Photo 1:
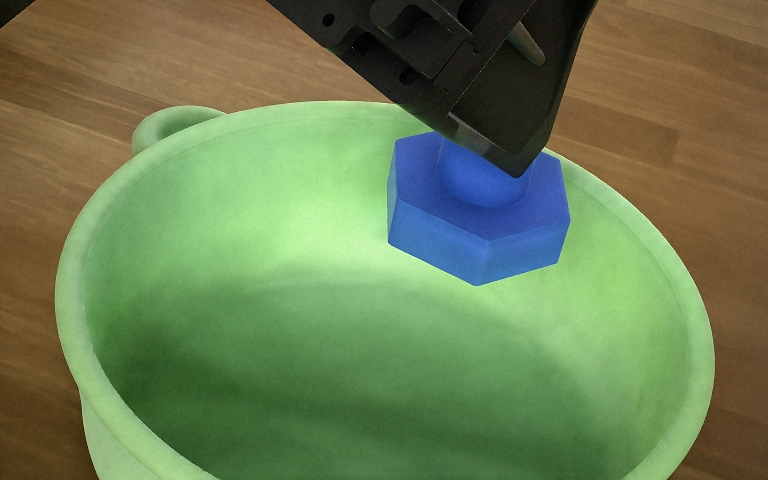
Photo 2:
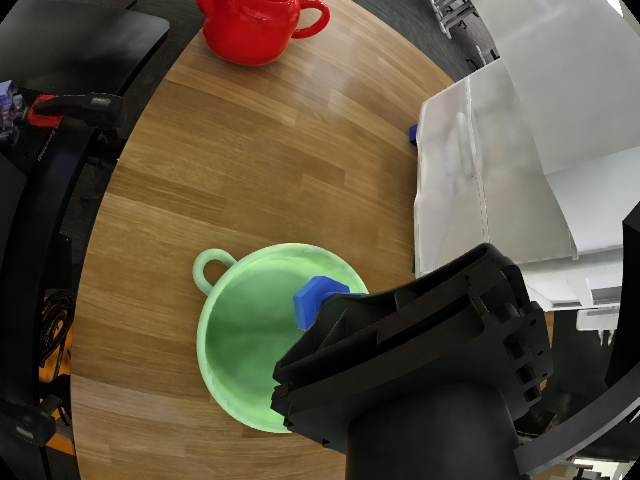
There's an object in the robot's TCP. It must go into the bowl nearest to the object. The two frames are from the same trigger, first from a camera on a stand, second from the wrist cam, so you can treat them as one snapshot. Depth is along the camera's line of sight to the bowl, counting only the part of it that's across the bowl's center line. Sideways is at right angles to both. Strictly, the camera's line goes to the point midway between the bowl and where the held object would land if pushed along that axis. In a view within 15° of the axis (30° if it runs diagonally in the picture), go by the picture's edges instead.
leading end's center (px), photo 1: [470, 223]
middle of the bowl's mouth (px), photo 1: [390, 283]
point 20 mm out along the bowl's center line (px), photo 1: [402, 218]
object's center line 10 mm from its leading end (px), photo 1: [478, 192]
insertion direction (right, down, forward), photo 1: [-0.14, 0.76, 0.63]
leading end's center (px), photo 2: [319, 306]
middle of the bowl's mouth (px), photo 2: [300, 344]
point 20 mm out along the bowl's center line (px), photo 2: [313, 349]
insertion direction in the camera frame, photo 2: [-0.51, 0.15, 0.85]
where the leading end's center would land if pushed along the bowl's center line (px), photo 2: [318, 306]
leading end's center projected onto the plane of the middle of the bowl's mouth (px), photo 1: [469, 225]

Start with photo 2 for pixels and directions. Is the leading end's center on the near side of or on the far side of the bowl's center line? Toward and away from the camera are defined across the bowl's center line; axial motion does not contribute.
far side

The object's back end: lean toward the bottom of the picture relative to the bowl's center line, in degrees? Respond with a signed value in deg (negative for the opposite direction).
0
